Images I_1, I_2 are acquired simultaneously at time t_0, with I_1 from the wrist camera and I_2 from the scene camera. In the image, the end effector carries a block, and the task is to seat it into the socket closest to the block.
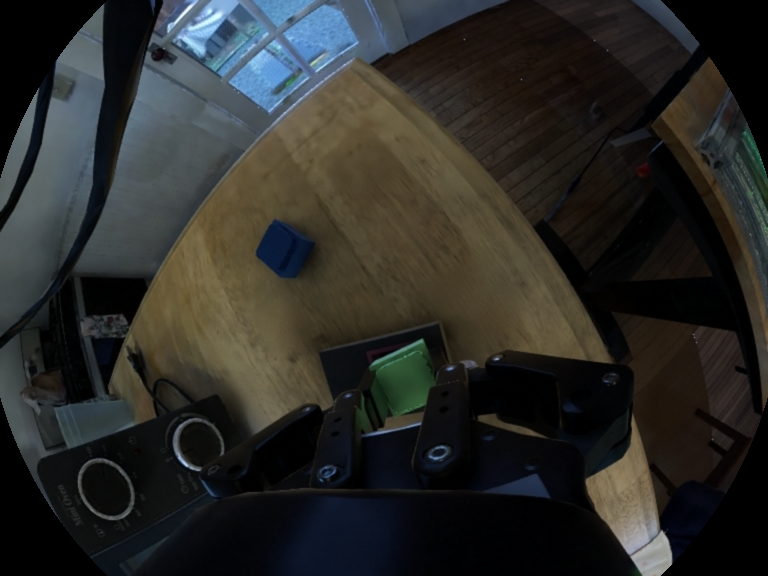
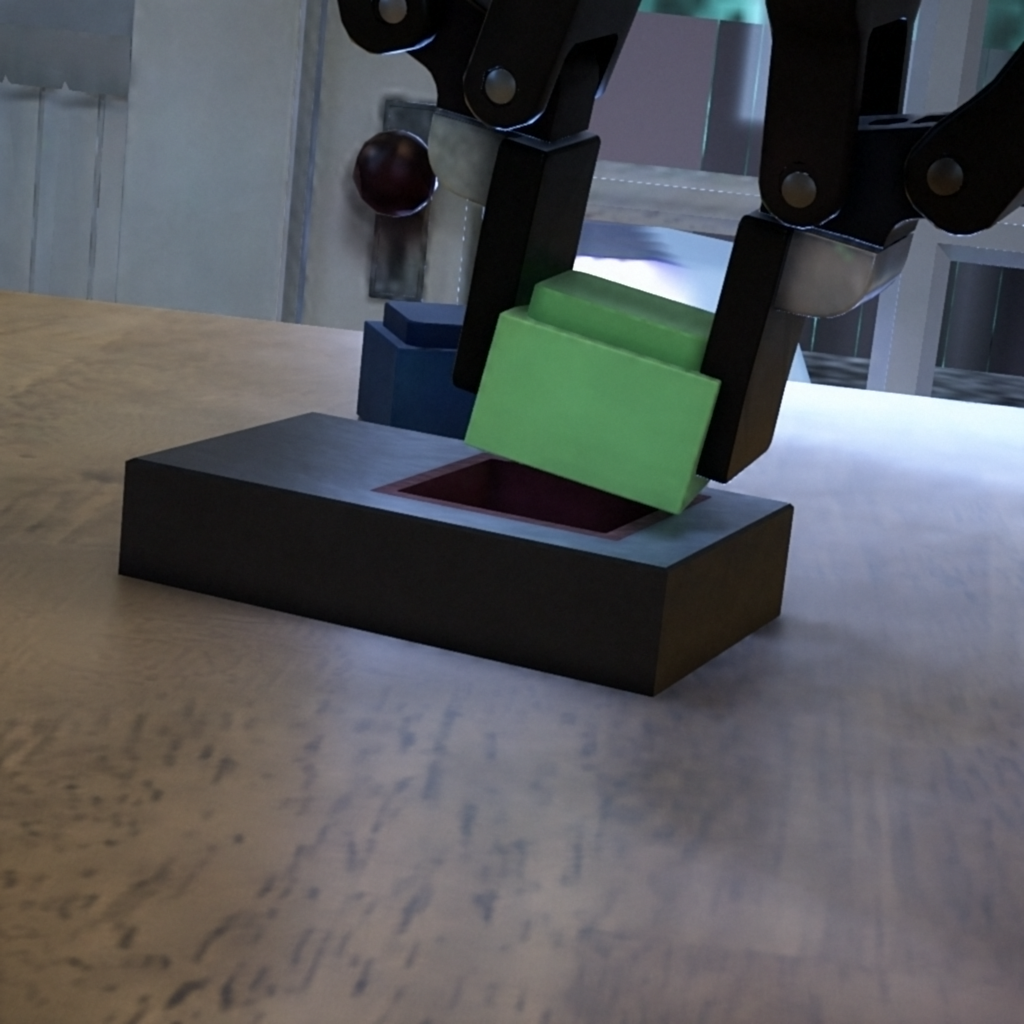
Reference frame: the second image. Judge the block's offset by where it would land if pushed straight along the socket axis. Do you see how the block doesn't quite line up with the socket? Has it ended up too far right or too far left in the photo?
It's ended up too far right.

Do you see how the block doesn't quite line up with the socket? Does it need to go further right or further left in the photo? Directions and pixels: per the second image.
It needs to go further left.

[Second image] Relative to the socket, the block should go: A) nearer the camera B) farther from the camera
B

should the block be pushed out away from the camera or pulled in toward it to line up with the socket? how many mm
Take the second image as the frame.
pushed out away from the camera, 1.6 mm

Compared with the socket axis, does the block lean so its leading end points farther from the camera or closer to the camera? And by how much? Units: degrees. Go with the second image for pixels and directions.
Farther, 1 degree

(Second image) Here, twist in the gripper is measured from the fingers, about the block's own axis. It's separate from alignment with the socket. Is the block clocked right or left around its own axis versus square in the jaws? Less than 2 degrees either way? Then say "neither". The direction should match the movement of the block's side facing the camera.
Right

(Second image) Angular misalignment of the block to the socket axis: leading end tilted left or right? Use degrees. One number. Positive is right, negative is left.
-10

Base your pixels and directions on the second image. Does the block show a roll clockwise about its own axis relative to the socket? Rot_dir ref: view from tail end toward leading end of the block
No
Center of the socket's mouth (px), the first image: (402, 374)
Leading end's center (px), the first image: (409, 373)
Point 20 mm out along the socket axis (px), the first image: (394, 384)
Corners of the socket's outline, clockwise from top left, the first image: (371, 355), (420, 343), (433, 392), (384, 401)
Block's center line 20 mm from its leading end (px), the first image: (408, 381)
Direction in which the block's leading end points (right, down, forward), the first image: [0.14, 0.09, 0.99]
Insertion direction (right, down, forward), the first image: [0.28, 0.00, 0.96]
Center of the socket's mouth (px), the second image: (545, 493)
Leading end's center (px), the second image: (593, 461)
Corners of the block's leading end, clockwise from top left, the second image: (462, 444), (516, 412), (714, 477), (678, 516)
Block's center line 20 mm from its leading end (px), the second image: (632, 328)
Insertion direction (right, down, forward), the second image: [-0.10, 0.97, 0.22]
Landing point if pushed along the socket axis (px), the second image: (588, 500)
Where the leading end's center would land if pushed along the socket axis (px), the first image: (411, 370)
